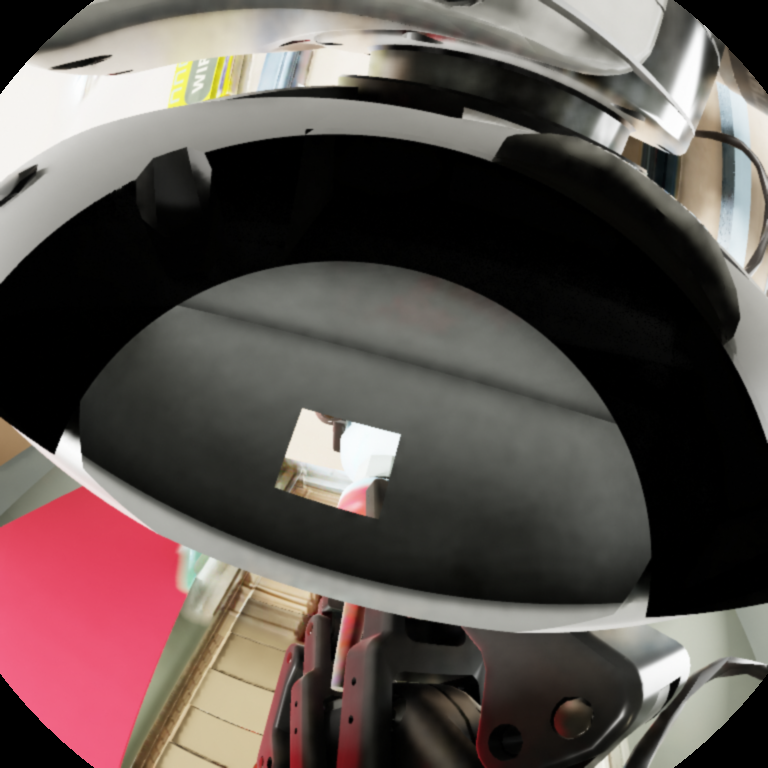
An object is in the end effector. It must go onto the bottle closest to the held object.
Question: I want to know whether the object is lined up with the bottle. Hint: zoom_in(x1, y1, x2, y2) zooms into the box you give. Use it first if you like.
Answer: zoom_in(250, 380, 540, 670)
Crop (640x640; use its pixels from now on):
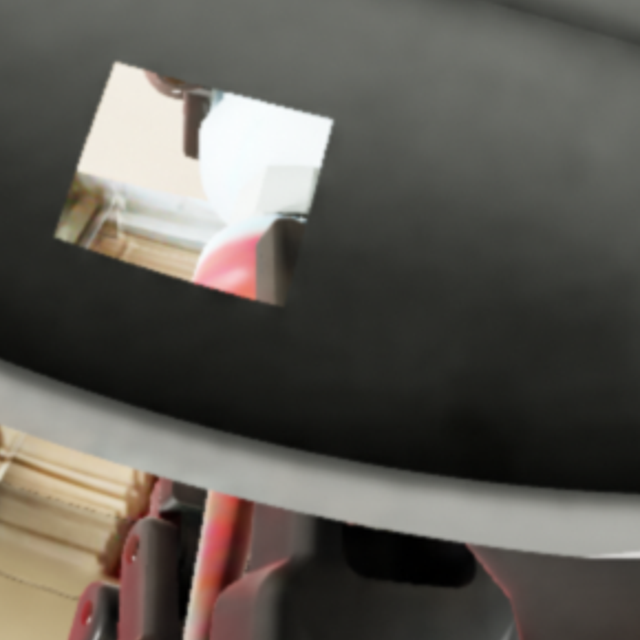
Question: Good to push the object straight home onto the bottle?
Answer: Not yet. Tilt the object's tail end 7.4 degrees away from the viewer, pivoting on its leading end. Move the object 2 mm away from the viewer. Then push it straight on.
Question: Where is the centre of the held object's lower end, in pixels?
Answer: (276,279)
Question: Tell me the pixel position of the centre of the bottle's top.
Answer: (285,257)
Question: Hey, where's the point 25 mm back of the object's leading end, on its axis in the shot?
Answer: (259,371)
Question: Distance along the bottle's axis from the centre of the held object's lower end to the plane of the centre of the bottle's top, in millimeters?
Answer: 9 mm
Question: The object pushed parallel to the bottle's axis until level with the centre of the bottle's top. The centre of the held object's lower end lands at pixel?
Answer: (282,249)
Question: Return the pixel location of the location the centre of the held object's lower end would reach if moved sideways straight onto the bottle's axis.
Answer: (278,287)
